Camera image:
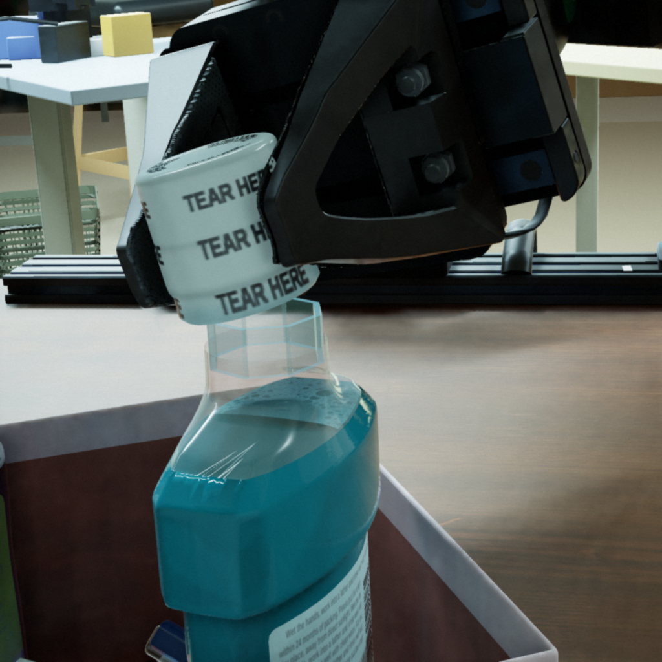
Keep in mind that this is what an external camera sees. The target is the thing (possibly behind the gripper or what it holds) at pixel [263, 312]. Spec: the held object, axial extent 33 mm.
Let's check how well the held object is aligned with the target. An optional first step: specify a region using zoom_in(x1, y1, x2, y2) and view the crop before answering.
zoom_in(150, 100, 420, 370)
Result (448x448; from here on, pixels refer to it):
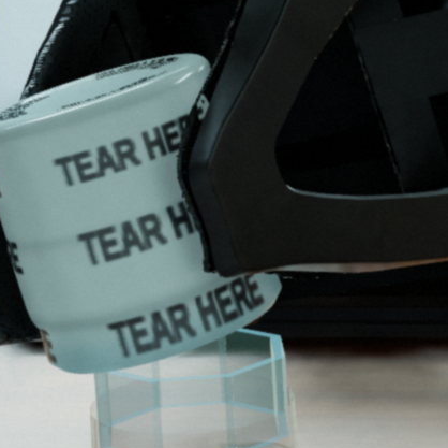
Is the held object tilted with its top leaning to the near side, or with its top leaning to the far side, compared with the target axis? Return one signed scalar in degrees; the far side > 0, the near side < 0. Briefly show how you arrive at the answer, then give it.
If it were straight, the held object would be seen about 75° from end-on
It's seen about 77° from end-on
Its top leans 77 - 75 = 2° to the far side, so its bottom points to the near side
Final answer: 2
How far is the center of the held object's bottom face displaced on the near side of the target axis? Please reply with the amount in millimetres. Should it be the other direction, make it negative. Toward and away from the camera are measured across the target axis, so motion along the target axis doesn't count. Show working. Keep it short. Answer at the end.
Bottom at x=167, y=329, target at x=188, y=352
Gap along the axis ≈ 4.0 mm
Pushed straight on, it lands at x=169, y=359
Its miss has a component of 5.5 px to the near side
Scale that way ≈ 2.14 px/mm
Offset = 5.5 / 2.14 = 2.6 mm
Final answer: 2.6
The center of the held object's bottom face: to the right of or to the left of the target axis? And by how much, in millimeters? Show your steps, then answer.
Bottom at x=167, y=329, target at x=188, y=352
Gap along the axis ≈ 4.0 mm
Pushed straight on, it lands at x=169, y=359
Its miss has a component of 20.1 px left
Scale that way ≈ 7.67 px/mm
Offset = 20.1 / 7.67 = 2.6 mm
Final answer: 2.6 mm left
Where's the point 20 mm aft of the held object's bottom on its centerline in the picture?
x=119, y=183
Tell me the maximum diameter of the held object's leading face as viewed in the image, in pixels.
245
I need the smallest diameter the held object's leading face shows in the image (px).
55
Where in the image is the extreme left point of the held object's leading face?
x=50, y=365
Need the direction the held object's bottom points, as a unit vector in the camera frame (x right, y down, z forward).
[0.29, 0.92, 0.26]
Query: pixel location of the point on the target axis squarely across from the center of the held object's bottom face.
x=186, y=323
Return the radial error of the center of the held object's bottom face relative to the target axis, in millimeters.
3.7
